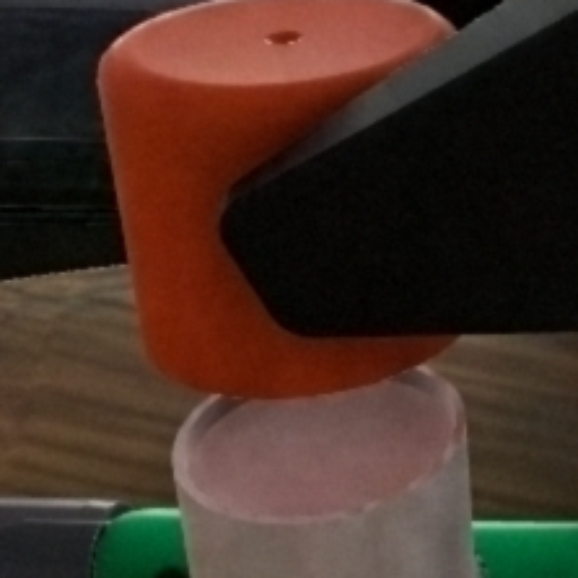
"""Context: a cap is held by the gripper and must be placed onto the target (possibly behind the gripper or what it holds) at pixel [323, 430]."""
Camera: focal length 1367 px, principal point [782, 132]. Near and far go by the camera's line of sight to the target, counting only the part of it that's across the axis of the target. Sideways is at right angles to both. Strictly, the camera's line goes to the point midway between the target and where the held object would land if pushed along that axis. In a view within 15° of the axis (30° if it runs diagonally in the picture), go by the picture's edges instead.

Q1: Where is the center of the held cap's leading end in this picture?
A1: [318, 310]
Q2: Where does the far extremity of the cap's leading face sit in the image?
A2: [310, 239]
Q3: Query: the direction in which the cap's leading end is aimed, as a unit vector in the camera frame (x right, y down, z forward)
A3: [-0.02, 0.92, 0.39]
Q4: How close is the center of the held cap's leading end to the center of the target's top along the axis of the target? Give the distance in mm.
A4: 10.3 mm
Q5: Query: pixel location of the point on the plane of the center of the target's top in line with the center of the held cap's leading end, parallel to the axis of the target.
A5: [329, 415]
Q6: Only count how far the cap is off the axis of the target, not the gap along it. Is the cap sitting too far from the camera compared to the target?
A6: Yes
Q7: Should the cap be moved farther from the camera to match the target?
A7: No
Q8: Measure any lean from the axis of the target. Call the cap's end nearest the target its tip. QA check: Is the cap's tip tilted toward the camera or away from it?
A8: The tip is tilted 2° toward the camera.
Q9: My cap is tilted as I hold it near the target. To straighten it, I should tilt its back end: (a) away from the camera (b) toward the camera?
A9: b
